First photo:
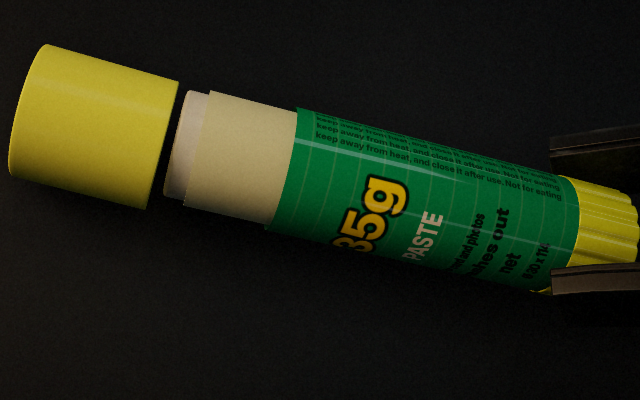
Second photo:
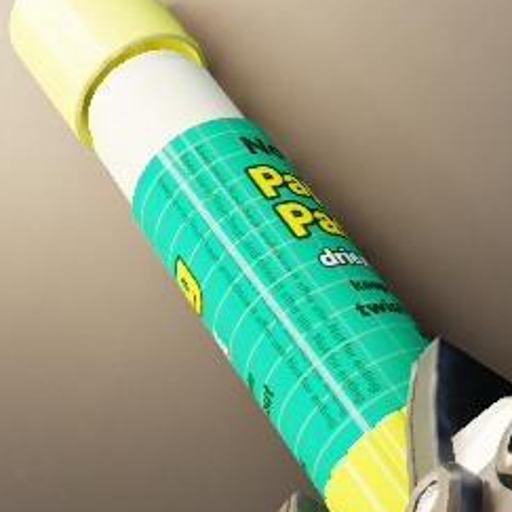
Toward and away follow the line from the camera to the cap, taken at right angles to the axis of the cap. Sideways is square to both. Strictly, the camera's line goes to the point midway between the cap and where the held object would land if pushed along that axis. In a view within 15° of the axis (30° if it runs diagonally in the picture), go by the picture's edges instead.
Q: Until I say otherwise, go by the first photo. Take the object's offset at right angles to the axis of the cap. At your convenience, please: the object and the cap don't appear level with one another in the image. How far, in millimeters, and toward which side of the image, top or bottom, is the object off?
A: Toward the top, 2 mm

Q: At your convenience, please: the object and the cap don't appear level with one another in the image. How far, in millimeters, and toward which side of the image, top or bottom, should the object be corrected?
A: Toward the bottom, 2 mm

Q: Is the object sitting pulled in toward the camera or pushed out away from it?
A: Pulled in toward the camera, 1 mm.

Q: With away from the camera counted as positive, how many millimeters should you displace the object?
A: 1 mm

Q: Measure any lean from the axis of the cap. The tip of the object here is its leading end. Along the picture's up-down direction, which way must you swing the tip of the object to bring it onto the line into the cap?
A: Upward

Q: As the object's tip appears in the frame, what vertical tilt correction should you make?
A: Tip tilted up

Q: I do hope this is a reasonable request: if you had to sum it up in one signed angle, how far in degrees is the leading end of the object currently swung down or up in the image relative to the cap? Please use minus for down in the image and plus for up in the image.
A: -2°

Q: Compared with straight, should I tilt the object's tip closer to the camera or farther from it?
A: Closer to the camera.

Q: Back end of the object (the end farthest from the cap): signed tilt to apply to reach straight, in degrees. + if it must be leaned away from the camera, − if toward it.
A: 3°
